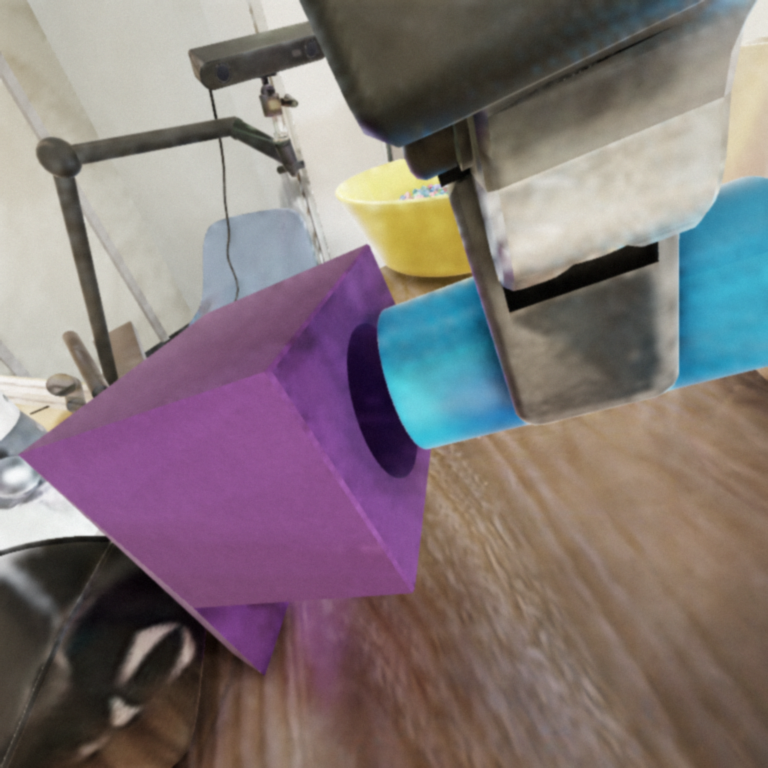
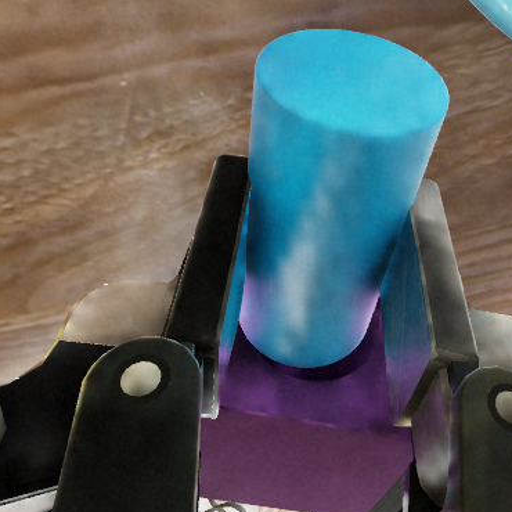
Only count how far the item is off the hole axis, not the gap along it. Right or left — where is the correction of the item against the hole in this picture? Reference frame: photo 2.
Right
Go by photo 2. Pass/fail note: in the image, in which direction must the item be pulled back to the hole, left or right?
Right
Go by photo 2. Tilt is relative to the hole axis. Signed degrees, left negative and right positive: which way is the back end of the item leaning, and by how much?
-4°
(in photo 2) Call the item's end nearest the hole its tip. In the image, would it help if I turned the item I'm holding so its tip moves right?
No
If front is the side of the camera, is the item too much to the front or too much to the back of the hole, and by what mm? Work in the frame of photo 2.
Too much to the front, 2.2 mm.
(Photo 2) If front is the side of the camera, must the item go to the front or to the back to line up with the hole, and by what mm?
To the back, 2.2 mm.
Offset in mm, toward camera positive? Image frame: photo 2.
2.2 mm
